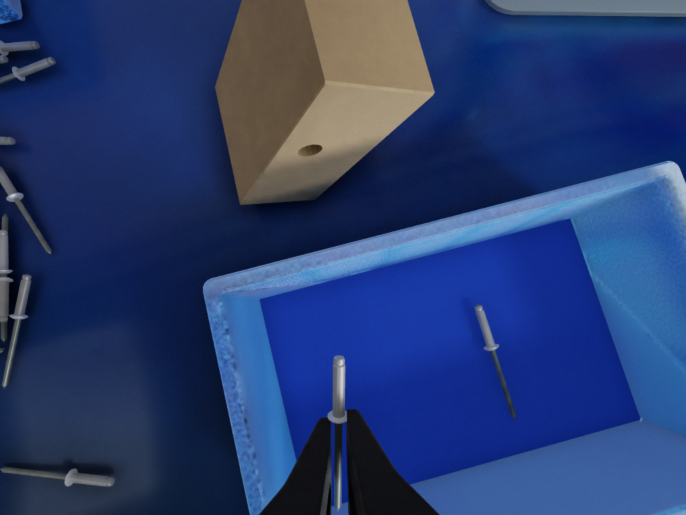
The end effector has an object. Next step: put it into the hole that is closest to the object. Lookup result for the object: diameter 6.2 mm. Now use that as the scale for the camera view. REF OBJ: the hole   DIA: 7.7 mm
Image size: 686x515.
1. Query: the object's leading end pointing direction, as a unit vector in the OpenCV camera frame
[0.01, -0.98, -0.17]
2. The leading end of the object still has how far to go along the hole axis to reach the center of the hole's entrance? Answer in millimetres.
60.2 mm
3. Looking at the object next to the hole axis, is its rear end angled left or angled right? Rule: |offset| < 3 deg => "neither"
Left
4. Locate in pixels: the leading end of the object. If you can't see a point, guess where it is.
(339, 355)
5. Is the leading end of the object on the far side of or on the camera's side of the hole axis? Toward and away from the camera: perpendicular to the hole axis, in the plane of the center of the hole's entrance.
Camera's side
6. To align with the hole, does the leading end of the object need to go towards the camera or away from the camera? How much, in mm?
Away, 7.6 mm
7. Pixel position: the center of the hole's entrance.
(310, 150)
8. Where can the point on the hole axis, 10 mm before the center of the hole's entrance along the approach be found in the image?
(317, 181)
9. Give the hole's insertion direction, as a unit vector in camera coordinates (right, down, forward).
[-0.24, -0.96, 0.13]
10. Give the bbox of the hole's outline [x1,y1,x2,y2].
[297, 144, 322, 156]
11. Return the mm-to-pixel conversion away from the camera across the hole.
1.4
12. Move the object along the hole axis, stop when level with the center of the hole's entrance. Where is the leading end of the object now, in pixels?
(289, 143)
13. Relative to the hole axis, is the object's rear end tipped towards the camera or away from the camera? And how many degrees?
Away, 19 deg
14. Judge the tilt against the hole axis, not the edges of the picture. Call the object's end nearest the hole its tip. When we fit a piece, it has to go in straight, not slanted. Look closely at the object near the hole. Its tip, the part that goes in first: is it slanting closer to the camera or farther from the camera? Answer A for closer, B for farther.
A
